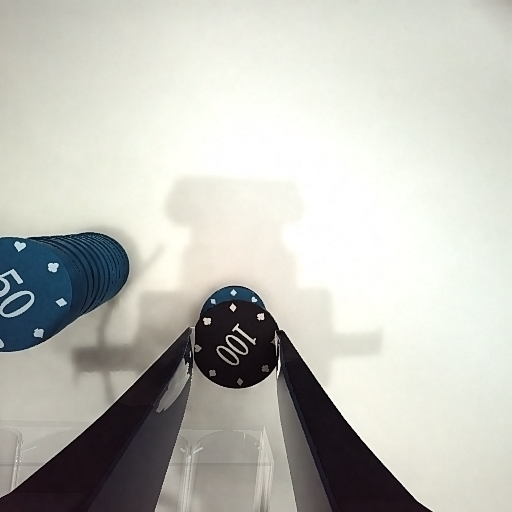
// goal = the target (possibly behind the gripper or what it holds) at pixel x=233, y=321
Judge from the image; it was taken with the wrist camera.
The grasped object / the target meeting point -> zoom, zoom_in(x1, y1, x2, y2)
zoom_in(170, 260, 320, 410)
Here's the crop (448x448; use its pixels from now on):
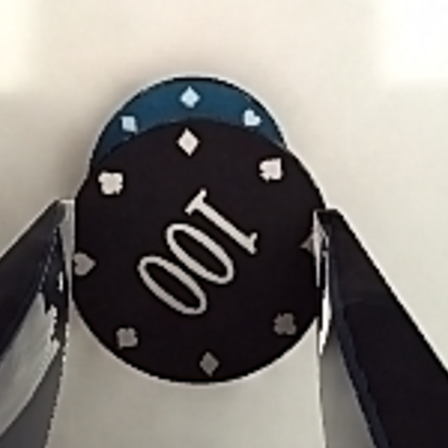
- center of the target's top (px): [190, 182]
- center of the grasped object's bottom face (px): [200, 245]
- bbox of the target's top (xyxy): [87, 80, 290, 284]
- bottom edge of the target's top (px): [190, 284]
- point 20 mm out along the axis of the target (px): [195, 213]
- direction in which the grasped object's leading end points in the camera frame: [0.00, -0.06, 1.00]
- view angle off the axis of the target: 15°
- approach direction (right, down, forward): [-0.13, 0.01, 0.99]

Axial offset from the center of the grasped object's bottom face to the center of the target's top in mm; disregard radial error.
Unclear from nearly end-on: probably 26 to 42 mm. A look from the side would help.
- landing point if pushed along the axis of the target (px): [191, 187]

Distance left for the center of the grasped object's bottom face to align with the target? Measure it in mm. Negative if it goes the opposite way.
0

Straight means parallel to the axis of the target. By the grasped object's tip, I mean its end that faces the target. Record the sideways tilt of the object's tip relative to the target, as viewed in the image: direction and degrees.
Right, 7°

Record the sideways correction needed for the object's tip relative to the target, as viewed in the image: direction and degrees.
Left, 7°

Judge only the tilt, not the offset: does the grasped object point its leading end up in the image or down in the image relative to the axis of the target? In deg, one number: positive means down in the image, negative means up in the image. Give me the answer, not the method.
-4

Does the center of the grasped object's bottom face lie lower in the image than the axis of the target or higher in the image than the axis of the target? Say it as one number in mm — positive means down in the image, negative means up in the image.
1

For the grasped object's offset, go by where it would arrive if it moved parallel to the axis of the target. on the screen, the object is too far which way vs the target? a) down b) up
a
